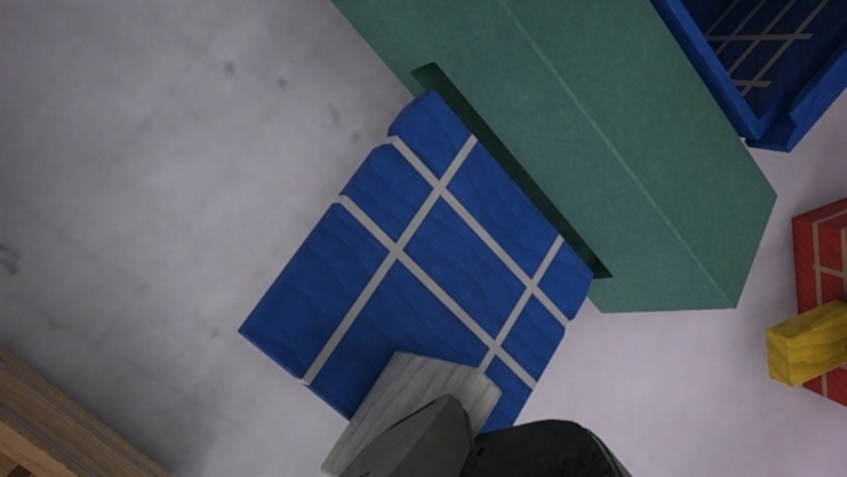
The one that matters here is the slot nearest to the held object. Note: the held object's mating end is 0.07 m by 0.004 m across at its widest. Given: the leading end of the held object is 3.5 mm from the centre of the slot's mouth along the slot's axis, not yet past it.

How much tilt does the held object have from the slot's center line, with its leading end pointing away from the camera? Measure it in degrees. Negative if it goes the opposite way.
-7
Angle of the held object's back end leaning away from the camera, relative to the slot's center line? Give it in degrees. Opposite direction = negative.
7
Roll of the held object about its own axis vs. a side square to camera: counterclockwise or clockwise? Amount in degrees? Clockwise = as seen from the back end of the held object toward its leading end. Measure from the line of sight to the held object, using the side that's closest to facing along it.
Clockwise, 32°
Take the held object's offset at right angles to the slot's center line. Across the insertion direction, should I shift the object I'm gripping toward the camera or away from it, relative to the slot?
I should shift it away from the camera.
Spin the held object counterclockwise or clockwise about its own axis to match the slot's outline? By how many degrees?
Counterclockwise, 1°
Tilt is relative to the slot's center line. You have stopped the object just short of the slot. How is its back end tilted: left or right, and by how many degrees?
Left, 3°
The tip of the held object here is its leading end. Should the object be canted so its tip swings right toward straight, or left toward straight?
Left
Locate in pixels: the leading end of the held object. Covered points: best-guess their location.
[515, 188]
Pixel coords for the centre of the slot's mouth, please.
[518, 180]
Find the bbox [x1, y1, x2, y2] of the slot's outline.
[408, 60, 614, 279]
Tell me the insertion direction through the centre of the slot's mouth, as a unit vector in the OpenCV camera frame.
[0.47, -0.75, 0.47]
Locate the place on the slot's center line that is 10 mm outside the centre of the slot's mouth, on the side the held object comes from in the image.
[500, 210]
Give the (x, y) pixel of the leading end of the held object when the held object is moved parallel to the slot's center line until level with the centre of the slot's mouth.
[521, 178]
